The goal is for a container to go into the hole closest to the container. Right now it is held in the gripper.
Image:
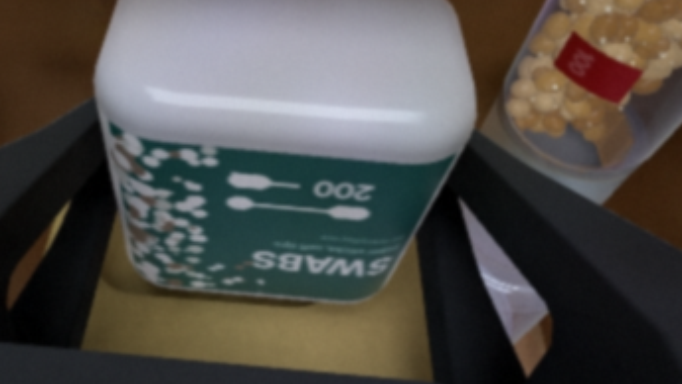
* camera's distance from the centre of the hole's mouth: 16.1 cm
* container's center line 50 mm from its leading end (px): (283, 77)
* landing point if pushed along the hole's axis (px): (260, 235)
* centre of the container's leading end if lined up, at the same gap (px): (219, 201)

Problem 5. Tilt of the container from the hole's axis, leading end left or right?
left

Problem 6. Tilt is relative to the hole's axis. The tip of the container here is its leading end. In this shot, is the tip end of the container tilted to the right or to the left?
It's tilted to the left.

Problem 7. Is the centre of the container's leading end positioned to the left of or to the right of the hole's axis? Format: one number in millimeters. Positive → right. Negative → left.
10.3

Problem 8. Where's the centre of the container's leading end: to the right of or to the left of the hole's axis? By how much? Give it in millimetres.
right, 10.3 mm
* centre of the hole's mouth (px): (221, 222)

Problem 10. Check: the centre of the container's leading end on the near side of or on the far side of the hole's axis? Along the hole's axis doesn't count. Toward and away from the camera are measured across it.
near side

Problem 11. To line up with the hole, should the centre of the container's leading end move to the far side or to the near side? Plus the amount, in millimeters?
far side, 4.0 mm
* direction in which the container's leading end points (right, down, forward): [-0.07, 0.66, 0.75]
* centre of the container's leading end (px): (261, 214)
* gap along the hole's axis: 11.0 mm

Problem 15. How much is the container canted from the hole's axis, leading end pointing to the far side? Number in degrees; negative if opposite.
-0.8
